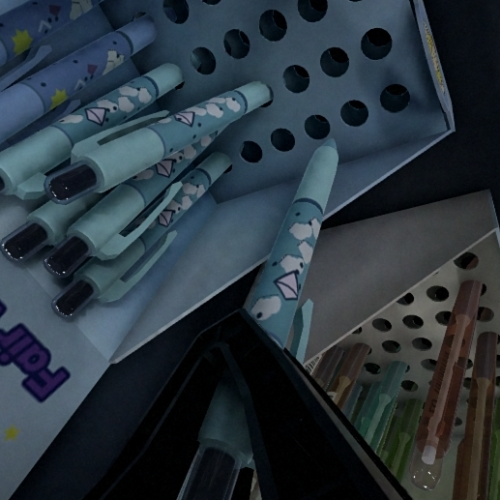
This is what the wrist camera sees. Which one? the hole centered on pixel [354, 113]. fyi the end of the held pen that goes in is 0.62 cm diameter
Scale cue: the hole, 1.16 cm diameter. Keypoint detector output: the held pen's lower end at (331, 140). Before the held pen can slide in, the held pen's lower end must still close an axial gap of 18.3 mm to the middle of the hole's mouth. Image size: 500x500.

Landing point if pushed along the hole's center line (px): (338, 122)
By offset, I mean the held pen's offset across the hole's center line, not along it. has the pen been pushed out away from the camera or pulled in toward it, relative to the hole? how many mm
pushed out away from the camera, 5.7 mm
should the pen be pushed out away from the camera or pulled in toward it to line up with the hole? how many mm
pulled in toward the camera, 5.7 mm
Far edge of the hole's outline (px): (349, 126)
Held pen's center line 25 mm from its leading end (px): (320, 172)
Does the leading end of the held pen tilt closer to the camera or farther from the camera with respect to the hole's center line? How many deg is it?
1 degree closer
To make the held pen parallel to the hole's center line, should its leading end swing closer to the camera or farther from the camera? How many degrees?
1 degree farther
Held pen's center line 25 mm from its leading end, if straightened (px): (320, 170)
